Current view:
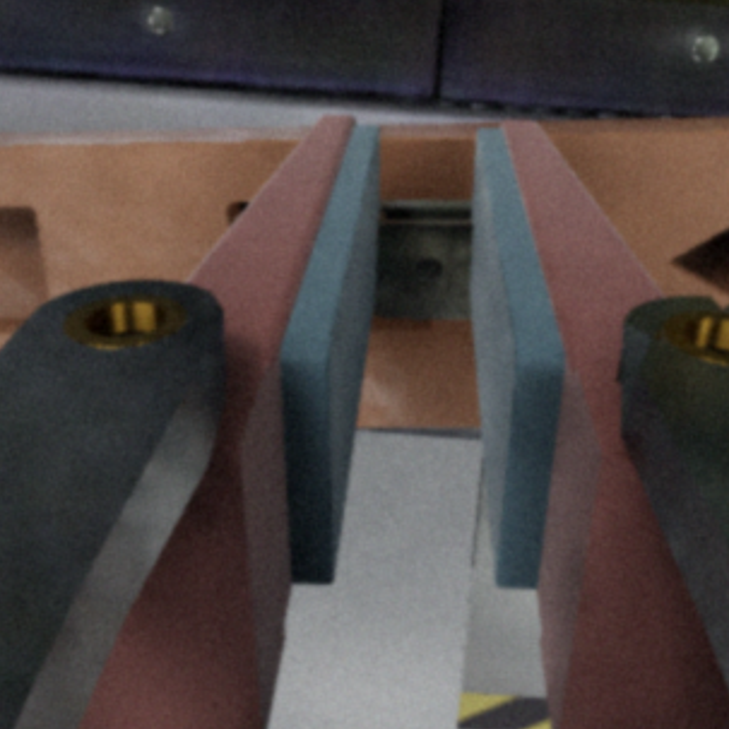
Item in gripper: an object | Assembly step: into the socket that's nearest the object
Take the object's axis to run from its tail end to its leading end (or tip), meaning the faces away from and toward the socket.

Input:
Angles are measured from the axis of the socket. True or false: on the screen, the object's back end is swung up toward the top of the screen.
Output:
False
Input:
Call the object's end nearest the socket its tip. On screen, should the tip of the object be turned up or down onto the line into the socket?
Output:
down
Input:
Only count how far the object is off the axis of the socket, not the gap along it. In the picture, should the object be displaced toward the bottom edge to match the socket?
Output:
Yes
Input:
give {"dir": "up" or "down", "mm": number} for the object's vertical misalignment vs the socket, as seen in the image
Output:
{"dir": "up", "mm": 3.6}
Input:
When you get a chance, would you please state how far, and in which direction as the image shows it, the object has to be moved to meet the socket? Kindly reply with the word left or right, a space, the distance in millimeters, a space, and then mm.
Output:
left 10.9 mm
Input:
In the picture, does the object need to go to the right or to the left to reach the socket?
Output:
It needs to go to the left.
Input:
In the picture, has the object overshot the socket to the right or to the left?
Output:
It has overshot to the right.
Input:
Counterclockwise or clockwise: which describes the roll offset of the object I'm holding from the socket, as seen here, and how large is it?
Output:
Clockwise, 1.6°.
